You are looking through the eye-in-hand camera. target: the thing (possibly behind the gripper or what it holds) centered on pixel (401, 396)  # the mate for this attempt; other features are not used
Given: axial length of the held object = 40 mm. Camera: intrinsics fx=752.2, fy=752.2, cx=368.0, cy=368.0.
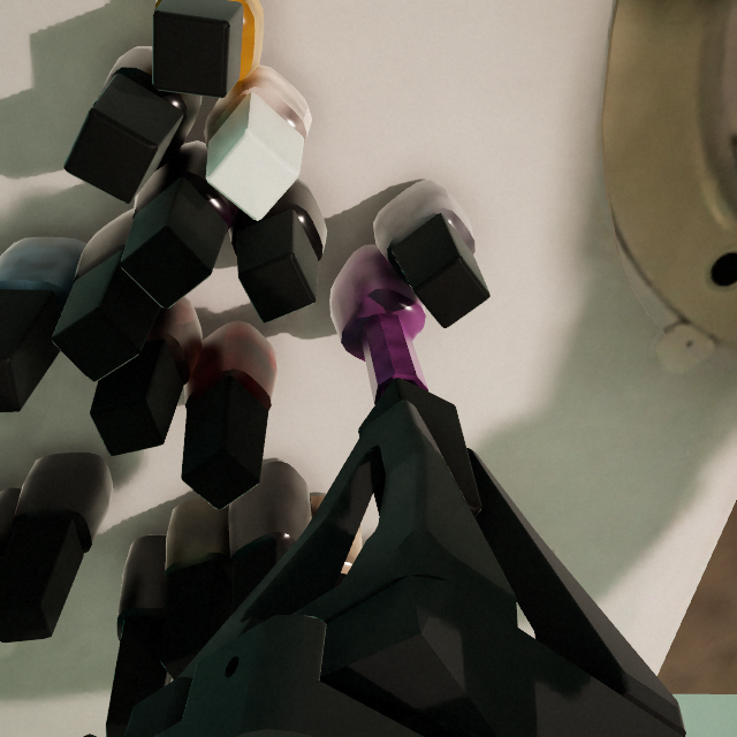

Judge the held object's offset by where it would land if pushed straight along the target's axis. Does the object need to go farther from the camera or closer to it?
Closer to the camera, by 1.5 mm.
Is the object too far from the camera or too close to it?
Too far from the camera, by 1.5 mm.
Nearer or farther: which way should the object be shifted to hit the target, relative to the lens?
Nearer
